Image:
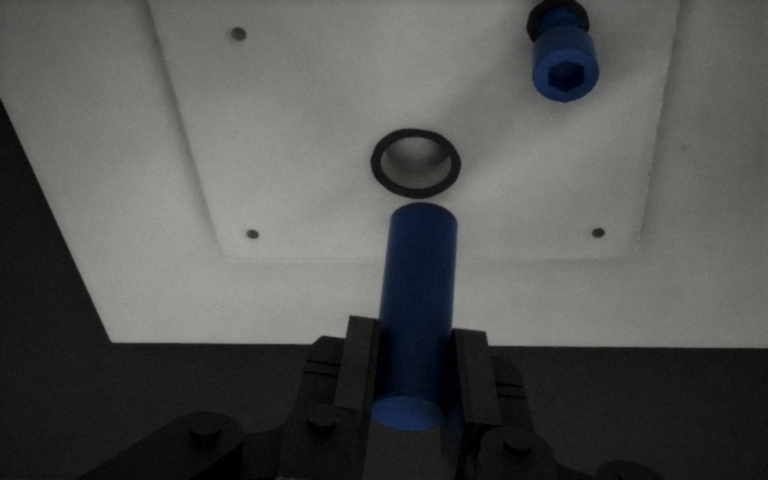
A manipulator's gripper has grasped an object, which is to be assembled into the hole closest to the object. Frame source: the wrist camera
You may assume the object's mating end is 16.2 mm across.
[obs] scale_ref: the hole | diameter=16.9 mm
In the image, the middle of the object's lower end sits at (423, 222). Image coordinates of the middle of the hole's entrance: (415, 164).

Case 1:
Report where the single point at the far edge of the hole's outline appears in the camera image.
(414, 191)
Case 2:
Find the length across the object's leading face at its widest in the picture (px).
68 px
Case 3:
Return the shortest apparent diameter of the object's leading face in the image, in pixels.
43 px
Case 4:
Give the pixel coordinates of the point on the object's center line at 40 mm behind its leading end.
(410, 371)
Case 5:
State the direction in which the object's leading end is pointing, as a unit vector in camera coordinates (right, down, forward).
[0.09, -0.79, 0.61]
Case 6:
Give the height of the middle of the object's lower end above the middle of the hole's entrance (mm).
14 mm
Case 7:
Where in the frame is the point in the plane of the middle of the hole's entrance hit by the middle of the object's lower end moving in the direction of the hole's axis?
(426, 183)
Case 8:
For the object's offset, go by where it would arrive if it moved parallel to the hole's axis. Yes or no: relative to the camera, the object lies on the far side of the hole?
Yes
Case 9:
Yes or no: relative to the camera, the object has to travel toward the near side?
Yes
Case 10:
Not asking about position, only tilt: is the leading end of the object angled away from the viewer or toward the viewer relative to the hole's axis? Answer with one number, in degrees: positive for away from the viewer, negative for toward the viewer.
-7
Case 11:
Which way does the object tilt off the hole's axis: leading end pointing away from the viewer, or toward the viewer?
Toward
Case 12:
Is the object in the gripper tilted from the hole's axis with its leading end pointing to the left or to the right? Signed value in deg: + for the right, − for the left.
1
